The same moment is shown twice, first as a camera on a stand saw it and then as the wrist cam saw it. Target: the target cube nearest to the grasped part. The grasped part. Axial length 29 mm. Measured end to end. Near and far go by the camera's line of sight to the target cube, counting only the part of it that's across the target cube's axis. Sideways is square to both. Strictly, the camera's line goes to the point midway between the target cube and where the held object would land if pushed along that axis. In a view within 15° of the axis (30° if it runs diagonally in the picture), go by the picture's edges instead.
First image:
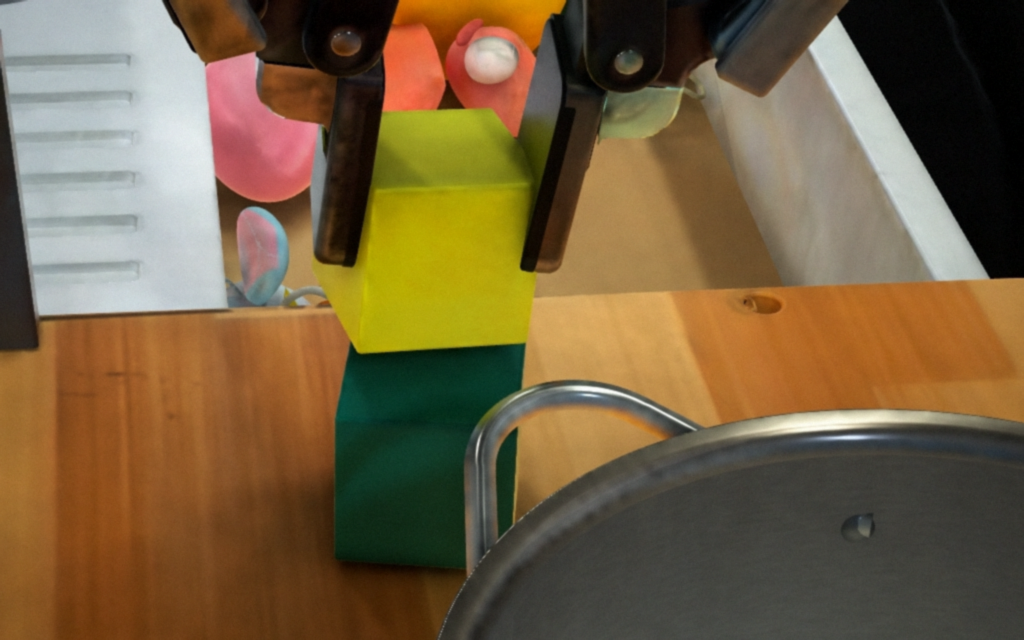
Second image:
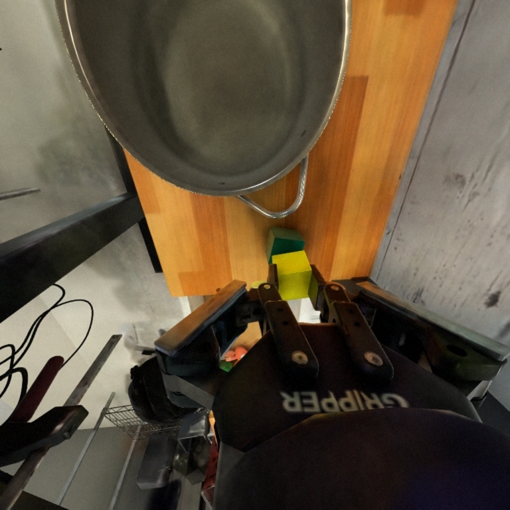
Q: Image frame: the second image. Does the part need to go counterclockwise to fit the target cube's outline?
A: No
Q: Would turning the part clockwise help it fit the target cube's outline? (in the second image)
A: Yes.
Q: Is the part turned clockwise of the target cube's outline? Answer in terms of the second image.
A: No.
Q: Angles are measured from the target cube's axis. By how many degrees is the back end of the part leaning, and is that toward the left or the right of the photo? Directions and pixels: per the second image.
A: 6°, toward the left.
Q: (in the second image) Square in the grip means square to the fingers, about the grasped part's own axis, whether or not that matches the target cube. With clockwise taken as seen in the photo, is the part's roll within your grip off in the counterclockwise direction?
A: Yes
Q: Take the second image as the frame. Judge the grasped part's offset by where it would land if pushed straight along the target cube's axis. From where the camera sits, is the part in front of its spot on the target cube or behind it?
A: behind
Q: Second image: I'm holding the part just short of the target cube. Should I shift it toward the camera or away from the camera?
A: I should shift it toward the camera.
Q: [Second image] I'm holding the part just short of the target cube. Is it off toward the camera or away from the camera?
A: It's off away from the camera.
